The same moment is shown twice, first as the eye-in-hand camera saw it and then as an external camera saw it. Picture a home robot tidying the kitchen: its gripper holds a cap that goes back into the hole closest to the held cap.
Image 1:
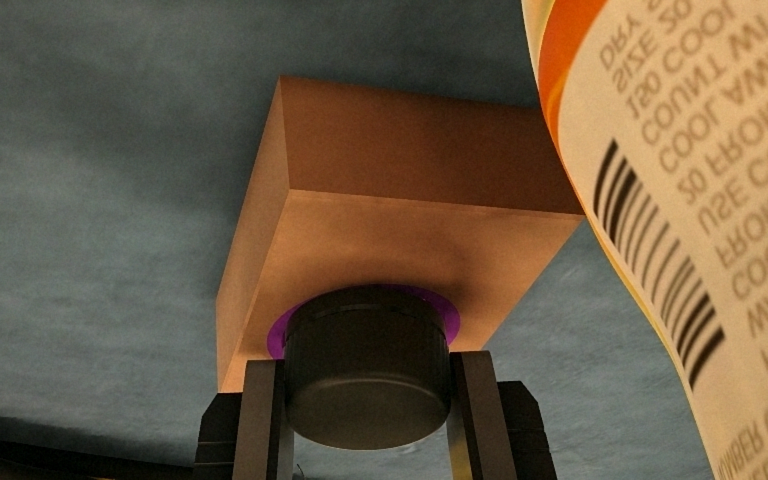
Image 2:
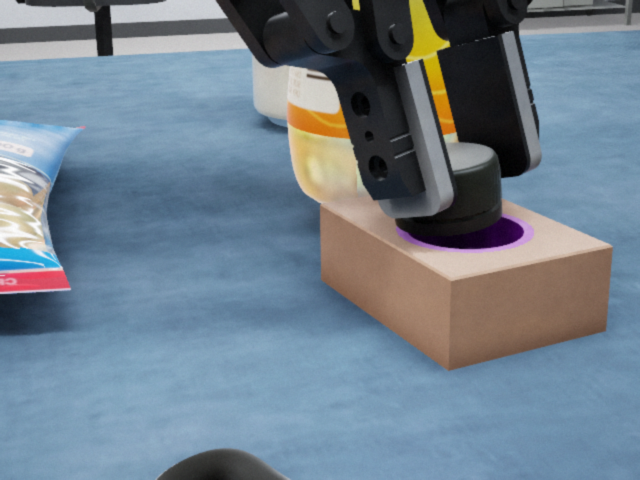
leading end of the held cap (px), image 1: [365, 331]
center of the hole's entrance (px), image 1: [364, 336]
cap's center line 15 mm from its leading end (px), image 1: [366, 406]
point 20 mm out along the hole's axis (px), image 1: [378, 436]
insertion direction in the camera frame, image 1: [-0.13, -0.81, 0.57]
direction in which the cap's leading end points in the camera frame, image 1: [-0.02, -0.79, 0.62]
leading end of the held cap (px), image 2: [448, 217]
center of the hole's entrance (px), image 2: [464, 229]
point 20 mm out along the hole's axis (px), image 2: [467, 157]
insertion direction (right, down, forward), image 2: [0.02, 0.94, 0.33]
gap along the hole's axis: 2 mm
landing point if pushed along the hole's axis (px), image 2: [448, 224]
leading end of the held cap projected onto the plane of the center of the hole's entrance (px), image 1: [364, 321]

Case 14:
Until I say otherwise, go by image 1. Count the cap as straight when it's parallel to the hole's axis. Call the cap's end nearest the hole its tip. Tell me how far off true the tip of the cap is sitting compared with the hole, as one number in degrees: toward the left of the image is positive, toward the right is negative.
-6°

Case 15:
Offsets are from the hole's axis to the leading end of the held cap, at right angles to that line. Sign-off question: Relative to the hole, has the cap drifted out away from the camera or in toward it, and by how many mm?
In toward the camera, 6 mm

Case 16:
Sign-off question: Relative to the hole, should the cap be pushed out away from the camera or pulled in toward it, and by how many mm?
Out away from the camera, 6 mm

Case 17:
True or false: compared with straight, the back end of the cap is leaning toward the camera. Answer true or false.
true

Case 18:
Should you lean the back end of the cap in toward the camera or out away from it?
away

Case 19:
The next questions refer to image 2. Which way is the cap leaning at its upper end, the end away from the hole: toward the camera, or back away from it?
Toward the camera

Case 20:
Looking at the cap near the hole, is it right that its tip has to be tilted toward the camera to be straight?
Yes

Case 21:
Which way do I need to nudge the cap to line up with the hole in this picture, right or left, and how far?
Right, 4 mm
